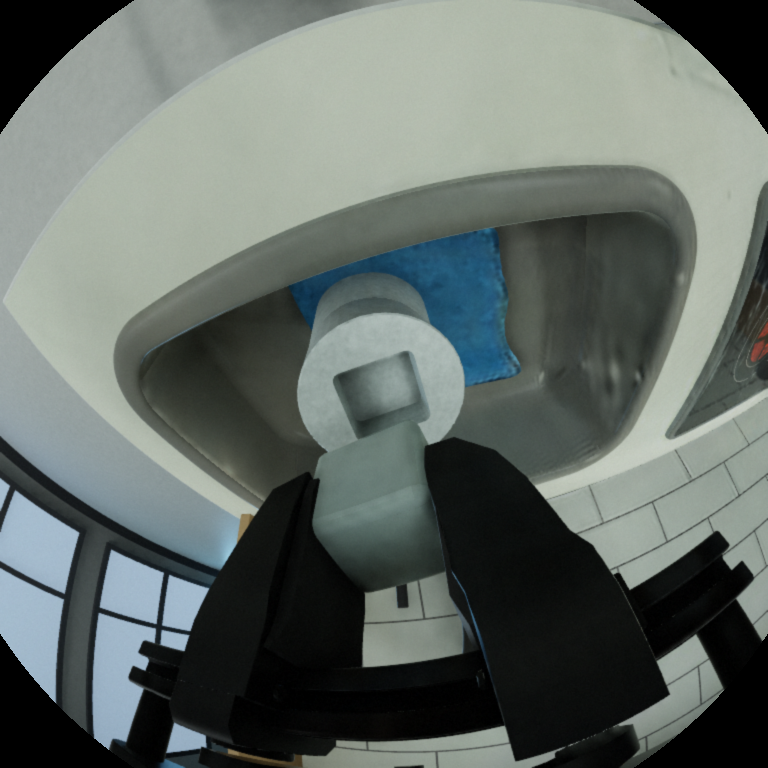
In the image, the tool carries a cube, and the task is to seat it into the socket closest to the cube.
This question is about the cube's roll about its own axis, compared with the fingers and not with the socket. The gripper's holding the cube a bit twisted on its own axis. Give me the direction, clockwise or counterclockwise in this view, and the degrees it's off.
Counterclockwise, 8°
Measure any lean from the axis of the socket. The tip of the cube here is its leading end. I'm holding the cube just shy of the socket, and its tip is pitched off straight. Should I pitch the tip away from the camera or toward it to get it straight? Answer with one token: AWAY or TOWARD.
TOWARD
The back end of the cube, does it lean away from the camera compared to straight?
No
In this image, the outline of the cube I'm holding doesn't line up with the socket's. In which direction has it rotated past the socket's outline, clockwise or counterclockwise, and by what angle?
Counterclockwise, 9°.
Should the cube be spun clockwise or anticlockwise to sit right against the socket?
clockwise
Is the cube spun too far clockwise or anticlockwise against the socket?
anticlockwise
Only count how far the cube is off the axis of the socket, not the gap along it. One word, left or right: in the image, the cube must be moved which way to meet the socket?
right
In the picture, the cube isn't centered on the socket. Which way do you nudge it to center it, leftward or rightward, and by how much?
Rightward, 4.2 mm
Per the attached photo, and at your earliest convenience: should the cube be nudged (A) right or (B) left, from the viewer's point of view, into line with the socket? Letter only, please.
A
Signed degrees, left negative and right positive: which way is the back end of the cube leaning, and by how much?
-6°
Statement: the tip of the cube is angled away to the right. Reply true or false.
true
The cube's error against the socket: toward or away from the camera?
Away
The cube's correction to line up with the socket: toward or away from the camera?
Toward
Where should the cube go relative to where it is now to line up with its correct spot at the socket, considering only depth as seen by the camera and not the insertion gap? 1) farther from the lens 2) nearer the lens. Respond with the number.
2
